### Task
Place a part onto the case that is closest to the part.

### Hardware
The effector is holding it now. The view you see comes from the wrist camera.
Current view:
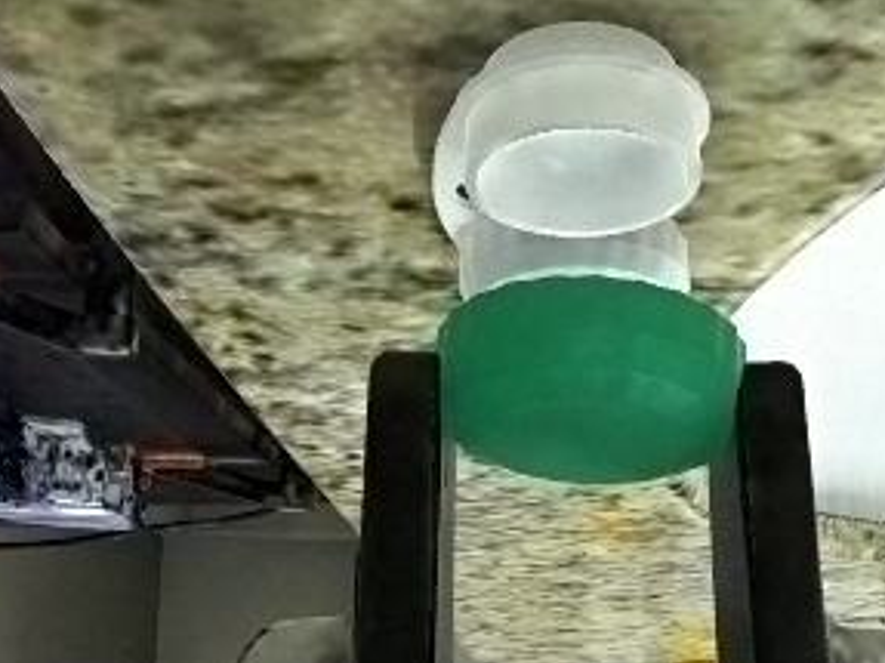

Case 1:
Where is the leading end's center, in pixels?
[591, 352]
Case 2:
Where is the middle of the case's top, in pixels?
[583, 184]
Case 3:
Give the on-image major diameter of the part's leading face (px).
311 px
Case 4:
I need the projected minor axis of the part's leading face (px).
144 px
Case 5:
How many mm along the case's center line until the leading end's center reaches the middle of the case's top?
21.9 mm
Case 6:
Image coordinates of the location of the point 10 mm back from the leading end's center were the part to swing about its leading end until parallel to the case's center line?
[594, 446]
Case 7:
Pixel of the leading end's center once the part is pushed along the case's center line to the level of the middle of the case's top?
[585, 166]
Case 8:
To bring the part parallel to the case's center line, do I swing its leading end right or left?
Left
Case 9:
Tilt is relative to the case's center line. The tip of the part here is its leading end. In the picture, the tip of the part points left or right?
right
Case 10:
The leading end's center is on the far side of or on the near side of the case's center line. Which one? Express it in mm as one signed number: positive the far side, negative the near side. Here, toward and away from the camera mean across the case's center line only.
-4.1
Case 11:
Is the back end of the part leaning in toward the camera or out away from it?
toward
